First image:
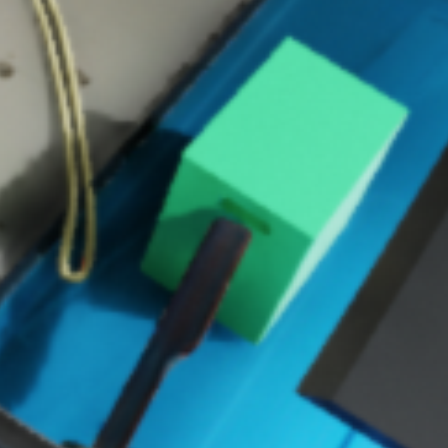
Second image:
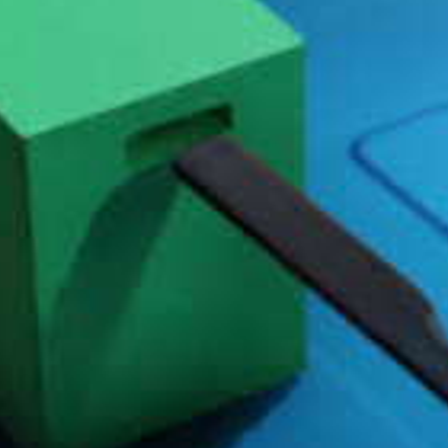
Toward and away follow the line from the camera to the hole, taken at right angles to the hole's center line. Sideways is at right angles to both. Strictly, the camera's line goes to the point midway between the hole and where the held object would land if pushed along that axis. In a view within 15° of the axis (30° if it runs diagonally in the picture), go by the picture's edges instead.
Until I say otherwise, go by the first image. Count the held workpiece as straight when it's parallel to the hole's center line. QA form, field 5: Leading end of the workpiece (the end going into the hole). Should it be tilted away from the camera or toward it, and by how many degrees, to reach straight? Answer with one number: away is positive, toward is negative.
6°

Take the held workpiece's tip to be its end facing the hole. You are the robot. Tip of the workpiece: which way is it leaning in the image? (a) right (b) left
b

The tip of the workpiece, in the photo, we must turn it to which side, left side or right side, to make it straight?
right

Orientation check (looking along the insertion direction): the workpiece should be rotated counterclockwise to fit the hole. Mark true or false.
True

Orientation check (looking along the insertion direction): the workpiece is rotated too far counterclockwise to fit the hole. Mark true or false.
False
